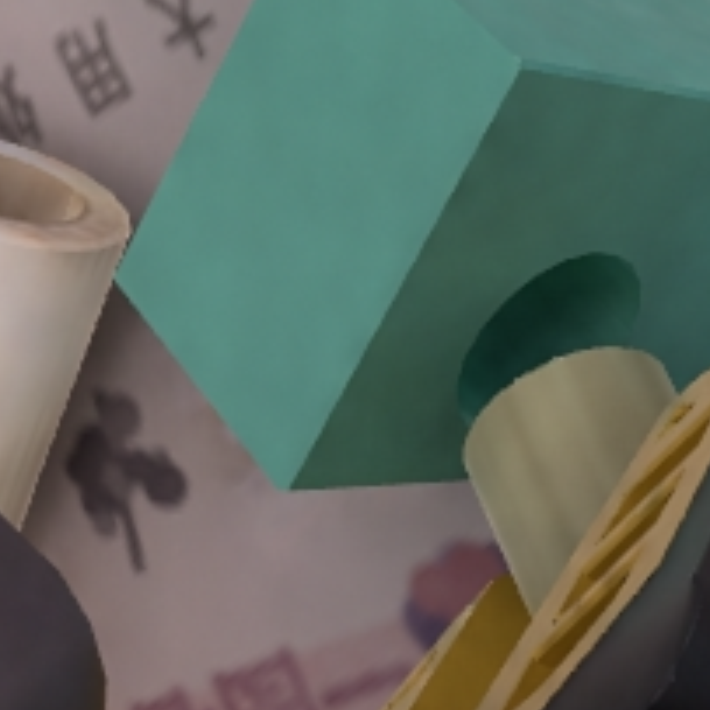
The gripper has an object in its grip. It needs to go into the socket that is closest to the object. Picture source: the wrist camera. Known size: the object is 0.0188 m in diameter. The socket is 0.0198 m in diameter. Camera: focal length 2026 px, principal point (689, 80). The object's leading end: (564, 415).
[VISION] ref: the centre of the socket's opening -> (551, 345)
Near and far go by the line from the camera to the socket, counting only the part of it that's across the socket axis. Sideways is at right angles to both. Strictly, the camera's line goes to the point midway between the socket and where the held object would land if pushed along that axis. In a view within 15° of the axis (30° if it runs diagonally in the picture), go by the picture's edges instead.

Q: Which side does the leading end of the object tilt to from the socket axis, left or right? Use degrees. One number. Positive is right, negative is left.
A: +15
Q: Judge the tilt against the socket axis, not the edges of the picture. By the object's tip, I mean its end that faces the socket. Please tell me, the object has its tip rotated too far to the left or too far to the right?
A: Too far to the right.
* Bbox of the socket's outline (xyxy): [457, 252, 640, 434]
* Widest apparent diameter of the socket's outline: 228 px
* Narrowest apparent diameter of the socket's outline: 121 px
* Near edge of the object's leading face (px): (522, 370)
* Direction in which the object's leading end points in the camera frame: [-0.41, -0.68, 0.60]
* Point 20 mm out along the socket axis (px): (693, 493)
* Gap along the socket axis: 6.4 mm
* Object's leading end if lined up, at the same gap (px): (594, 390)
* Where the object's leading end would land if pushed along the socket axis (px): (522, 369)
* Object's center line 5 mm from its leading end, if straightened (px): (599, 452)
